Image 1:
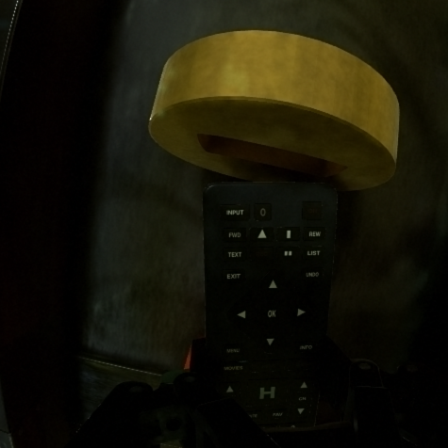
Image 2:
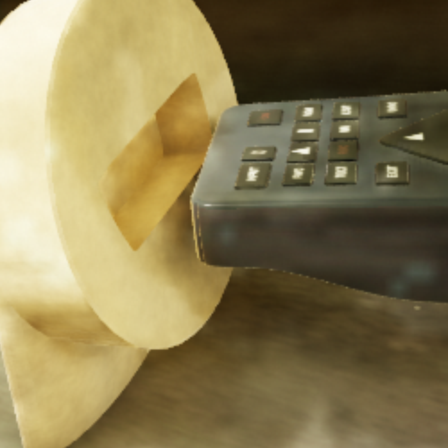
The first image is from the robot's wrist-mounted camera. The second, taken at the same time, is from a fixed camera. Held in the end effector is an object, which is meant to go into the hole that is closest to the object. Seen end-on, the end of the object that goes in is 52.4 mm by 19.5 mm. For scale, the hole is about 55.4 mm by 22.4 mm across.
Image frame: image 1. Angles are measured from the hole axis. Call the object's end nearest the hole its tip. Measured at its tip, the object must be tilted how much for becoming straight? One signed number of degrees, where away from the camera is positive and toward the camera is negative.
+13°
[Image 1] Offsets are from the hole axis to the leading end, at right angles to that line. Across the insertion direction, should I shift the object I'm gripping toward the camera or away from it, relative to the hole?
I should shift it toward the camera.
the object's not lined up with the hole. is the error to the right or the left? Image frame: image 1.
to the right
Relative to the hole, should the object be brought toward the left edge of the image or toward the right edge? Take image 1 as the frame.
It should be brought toward the left edge.
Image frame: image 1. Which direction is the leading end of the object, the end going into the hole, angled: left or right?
left
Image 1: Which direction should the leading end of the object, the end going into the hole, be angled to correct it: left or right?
right
